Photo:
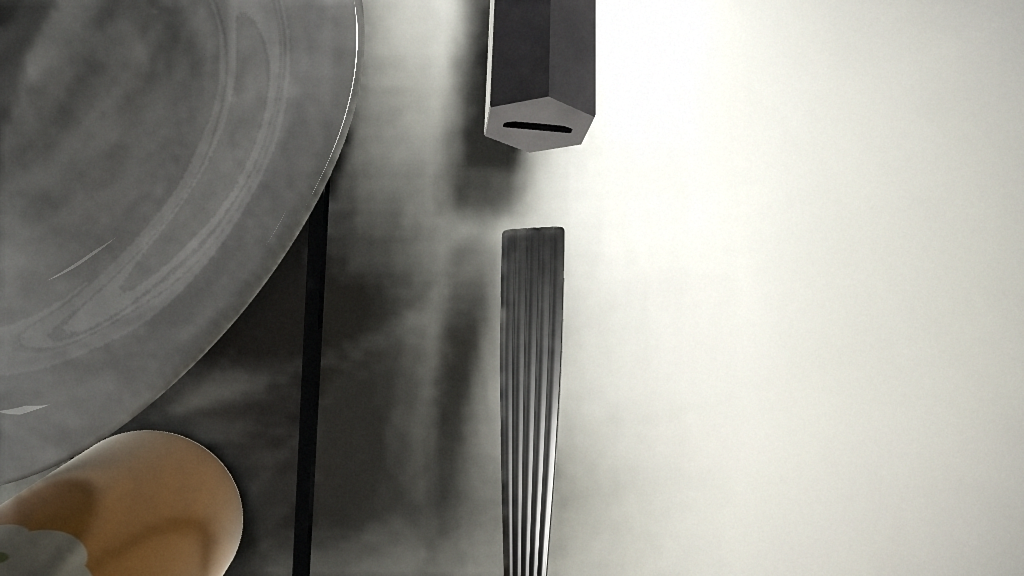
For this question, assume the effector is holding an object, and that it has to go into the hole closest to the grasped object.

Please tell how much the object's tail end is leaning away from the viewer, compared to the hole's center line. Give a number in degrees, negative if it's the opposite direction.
-2

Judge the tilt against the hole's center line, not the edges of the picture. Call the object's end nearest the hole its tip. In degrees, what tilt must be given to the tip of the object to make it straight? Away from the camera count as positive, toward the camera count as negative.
-2°

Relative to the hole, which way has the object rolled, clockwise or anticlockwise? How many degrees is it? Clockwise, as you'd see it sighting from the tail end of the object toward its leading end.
Anticlockwise, 19 degrees

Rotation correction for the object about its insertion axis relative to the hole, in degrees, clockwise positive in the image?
+19

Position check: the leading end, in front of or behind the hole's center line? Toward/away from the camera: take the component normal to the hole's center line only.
Behind

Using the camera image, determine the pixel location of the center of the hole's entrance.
(538, 126)

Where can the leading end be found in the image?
(533, 227)

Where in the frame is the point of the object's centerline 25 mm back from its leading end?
(531, 336)

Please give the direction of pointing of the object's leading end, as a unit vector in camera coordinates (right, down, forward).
[0.03, -0.95, 0.31]

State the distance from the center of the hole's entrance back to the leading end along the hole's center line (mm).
21.7 mm

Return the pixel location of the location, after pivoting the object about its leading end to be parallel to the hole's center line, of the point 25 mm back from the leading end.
(530, 337)

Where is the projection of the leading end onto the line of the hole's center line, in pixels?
(536, 217)

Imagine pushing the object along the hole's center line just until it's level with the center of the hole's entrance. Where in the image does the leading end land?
(535, 140)
